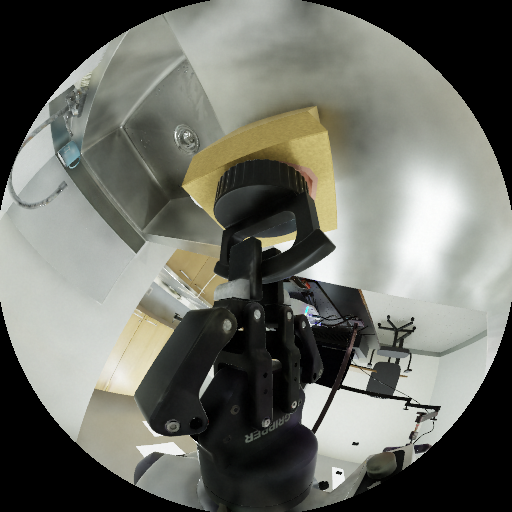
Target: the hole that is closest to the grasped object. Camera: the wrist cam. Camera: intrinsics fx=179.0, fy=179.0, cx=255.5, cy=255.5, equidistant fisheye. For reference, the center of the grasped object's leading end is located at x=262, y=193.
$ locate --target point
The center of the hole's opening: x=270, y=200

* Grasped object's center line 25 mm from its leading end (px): x=262, y=221
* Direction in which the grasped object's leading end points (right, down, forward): [0.03, -0.94, 0.34]
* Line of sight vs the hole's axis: 44°
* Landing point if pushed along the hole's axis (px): x=262, y=187
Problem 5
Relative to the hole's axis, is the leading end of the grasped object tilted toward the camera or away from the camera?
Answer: Toward
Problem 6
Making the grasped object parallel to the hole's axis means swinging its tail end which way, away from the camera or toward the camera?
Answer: Toward
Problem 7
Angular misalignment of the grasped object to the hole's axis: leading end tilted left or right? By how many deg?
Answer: 6° right
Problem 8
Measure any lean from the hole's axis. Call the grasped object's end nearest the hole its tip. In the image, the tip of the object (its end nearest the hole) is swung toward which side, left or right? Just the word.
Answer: right
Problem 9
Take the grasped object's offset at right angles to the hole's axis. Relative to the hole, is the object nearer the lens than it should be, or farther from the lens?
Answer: Nearer
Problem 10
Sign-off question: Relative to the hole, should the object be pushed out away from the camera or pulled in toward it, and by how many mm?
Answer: Out away from the camera, 15.1 mm
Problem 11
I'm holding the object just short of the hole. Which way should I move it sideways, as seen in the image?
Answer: Right.
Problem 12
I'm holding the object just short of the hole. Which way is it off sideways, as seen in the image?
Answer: Left.
